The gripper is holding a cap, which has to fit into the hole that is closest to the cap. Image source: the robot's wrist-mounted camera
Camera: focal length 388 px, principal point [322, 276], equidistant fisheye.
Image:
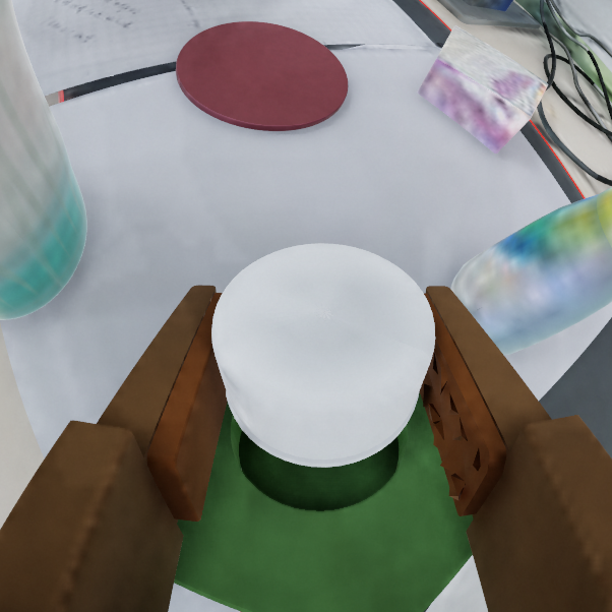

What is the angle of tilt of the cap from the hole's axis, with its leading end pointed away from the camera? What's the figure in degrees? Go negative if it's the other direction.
2.8

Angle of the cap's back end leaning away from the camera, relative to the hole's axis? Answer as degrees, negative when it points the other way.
-2.8

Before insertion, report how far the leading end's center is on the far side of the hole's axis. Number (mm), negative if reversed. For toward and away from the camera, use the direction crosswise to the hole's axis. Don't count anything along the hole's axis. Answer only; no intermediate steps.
0.6

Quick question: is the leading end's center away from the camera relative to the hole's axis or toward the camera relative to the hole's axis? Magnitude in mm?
0.6 mm away

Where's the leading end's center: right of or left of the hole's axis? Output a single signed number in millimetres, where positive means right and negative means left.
0.5
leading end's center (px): [322, 377]
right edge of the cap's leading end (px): [416, 376]
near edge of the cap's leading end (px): [321, 468]
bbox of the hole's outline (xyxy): [230, 355, 407, 510]
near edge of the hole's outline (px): [317, 511]
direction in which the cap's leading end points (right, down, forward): [-0.02, 0.71, 0.70]
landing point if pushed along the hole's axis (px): [321, 422]
